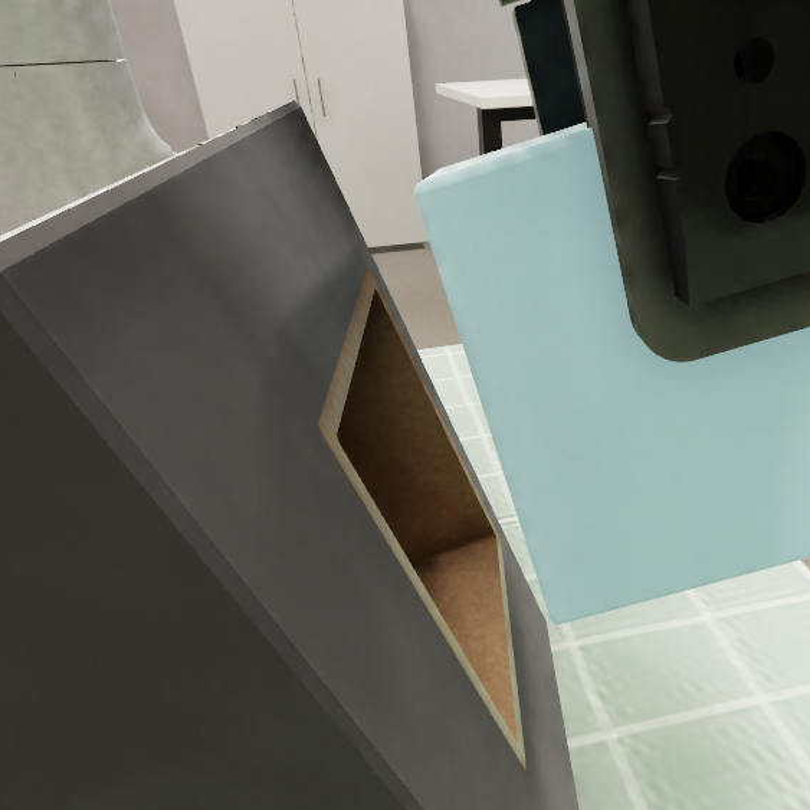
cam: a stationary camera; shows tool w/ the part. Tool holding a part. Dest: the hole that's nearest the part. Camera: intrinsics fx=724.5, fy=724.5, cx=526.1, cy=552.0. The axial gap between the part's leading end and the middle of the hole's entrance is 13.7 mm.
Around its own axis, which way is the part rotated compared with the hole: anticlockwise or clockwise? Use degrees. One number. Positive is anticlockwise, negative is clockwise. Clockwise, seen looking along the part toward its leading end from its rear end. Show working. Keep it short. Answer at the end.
Across its leading end, its midline runs from (425, 175) to (536, 533)
Matched to the hole, that would run from (424, 178) to (534, 524)
So it's rolled about 7° clockwise
So: -7

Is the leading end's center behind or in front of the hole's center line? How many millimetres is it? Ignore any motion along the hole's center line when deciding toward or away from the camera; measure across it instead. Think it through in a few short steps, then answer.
Leading end at (487, 377), hole at (442, 503)
Gap along the axis ≈ 13.7 mm
Pushed straight in, it lands at (397, 412)
Its miss has a component of 8.9 px toward the viewer
Scale that way ≈ 1.53 px/mm
Offset = 8.9 / 1.53 = 5.8 mm
So: In front, 5.8 mm

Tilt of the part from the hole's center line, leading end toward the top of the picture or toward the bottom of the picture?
Up

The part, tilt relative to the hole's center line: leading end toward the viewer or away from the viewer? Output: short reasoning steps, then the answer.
If it were straight, the part would be seen about 84° from end-on
It's seen about 87° from end-on
Its rear end leans 87 - 84 = 3° away from the viewer, so its leading end points toward the viewer
So: Toward

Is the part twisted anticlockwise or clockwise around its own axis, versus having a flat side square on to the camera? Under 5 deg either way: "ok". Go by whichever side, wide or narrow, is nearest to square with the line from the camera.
Anticlockwise

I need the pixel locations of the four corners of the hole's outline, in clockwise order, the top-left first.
(375, 287), (496, 536), (518, 744), (335, 437)

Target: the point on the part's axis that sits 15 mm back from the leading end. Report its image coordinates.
(593, 345)

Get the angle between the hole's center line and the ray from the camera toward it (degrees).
78 deg

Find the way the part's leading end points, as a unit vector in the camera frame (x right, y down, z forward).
[-0.96, 0.27, 0.07]

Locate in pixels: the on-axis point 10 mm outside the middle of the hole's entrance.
(504, 480)

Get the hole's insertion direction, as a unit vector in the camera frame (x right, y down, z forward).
[-0.93, 0.33, 0.13]

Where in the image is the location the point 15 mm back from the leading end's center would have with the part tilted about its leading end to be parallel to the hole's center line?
(591, 336)

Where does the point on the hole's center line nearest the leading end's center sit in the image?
(527, 472)

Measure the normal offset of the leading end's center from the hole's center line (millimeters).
15.6 mm
